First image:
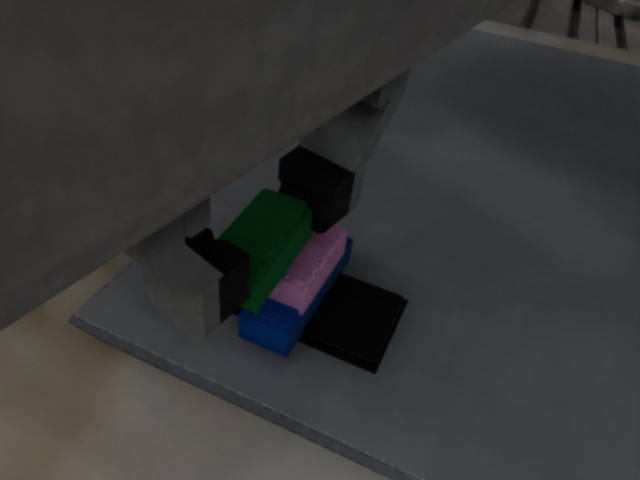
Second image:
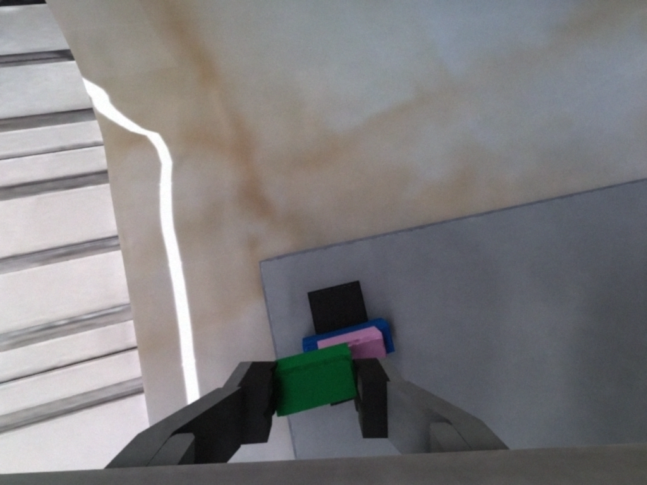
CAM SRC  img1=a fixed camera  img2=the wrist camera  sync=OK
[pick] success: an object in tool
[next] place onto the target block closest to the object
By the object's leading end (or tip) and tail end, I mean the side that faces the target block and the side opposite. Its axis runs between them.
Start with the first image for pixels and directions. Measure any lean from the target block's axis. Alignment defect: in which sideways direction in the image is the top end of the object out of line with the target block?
Left

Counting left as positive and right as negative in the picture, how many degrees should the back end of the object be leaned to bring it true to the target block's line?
-2°

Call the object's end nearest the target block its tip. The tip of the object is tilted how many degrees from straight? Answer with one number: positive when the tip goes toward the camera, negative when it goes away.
-3°

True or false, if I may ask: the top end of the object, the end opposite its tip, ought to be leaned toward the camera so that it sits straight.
False

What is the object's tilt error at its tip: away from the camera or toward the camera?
The tip is off by 3° away from the camera.

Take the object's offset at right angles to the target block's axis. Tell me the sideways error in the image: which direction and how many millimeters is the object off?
Left, 11.9 mm

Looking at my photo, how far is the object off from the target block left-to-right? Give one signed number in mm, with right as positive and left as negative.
-11.9 mm

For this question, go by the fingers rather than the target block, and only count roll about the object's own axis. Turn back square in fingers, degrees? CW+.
+12°

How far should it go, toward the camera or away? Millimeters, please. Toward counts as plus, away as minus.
-15.6 mm
